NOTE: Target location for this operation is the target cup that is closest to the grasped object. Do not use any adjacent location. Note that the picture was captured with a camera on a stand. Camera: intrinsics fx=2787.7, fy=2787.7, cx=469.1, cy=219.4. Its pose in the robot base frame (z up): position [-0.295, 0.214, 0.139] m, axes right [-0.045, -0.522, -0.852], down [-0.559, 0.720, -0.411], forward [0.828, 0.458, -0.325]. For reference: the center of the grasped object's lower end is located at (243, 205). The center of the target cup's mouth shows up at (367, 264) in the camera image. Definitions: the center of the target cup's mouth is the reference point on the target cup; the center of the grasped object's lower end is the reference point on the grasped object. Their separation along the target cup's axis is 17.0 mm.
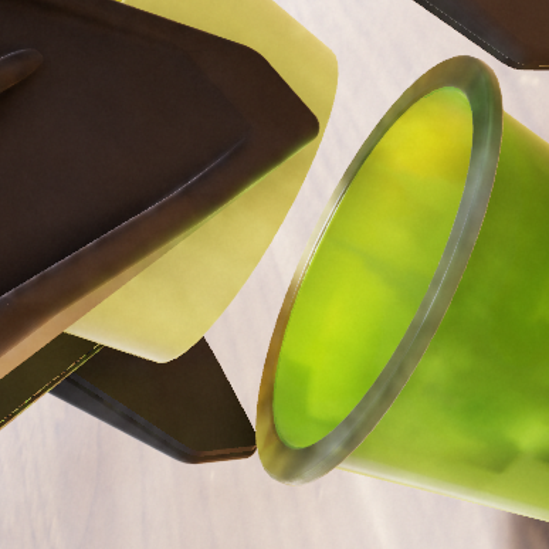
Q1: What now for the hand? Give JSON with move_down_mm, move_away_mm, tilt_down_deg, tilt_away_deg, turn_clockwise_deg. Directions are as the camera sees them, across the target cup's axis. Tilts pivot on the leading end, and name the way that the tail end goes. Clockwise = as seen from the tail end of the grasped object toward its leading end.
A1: {"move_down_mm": 0.1, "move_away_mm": -0.5, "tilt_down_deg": 4, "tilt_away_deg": -1, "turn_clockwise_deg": 0}
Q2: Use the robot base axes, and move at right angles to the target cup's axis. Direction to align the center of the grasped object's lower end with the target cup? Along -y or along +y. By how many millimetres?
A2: -y, 0.2 mm
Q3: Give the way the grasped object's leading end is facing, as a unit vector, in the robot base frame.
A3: [-0.05, 0.05, -1.00]
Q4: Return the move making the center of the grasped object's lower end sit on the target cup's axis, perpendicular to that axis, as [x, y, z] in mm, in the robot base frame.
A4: [-0.5, -0.2, 0.0]
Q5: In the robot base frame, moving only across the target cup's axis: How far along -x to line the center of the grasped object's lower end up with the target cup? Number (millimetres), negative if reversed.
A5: 0.5
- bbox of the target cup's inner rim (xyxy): [272, 86, 469, 445]
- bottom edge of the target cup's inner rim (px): (283, 442)
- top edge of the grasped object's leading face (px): (330, 48)
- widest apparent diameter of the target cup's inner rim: 393 px
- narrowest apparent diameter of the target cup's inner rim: 118 px
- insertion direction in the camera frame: [0.85, 0.41, 0.32]
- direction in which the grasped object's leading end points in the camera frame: [0.83, 0.47, 0.30]
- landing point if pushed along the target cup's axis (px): (366, 263)
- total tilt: 4.1 degrees
